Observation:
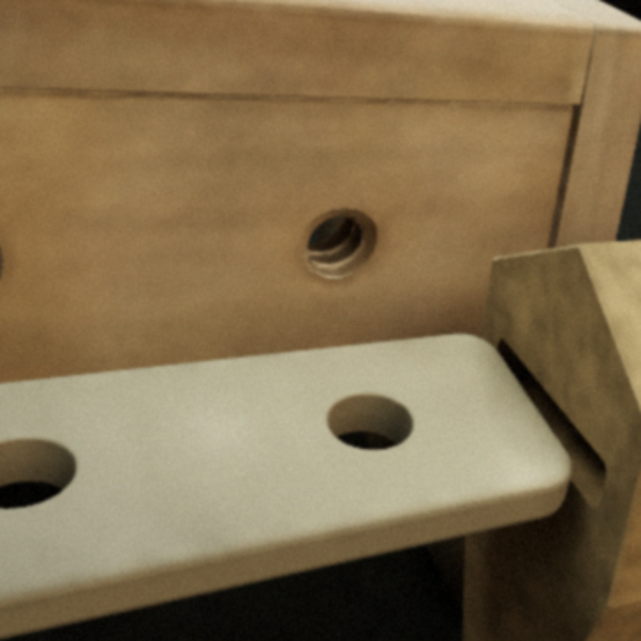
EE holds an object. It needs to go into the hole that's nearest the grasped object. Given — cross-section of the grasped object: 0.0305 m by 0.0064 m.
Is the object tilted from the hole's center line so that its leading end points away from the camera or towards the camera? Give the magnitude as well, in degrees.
1° away
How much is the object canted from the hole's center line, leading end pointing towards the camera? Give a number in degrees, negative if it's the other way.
-1
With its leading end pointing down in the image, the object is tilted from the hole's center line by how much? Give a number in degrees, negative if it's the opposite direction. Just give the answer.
0
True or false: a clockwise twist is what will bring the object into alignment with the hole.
False
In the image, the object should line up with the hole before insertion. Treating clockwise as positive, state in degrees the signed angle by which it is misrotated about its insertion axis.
+6°
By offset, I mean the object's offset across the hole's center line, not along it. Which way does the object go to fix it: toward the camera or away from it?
Toward the camera, 1.5 mm.
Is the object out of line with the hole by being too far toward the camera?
No
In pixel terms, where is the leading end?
[529, 415]
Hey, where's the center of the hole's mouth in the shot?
[544, 417]
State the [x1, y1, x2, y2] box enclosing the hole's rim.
[492, 334, 608, 514]
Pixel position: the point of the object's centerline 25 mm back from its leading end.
[340, 445]
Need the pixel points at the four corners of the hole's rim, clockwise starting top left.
[499, 334], [608, 466], [597, 514], [492, 377]
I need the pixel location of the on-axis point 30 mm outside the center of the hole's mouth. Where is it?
[312, 454]
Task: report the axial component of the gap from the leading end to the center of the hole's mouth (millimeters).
1.4
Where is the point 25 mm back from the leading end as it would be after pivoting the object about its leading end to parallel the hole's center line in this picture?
[339, 444]
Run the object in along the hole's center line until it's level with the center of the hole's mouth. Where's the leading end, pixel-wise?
[538, 413]
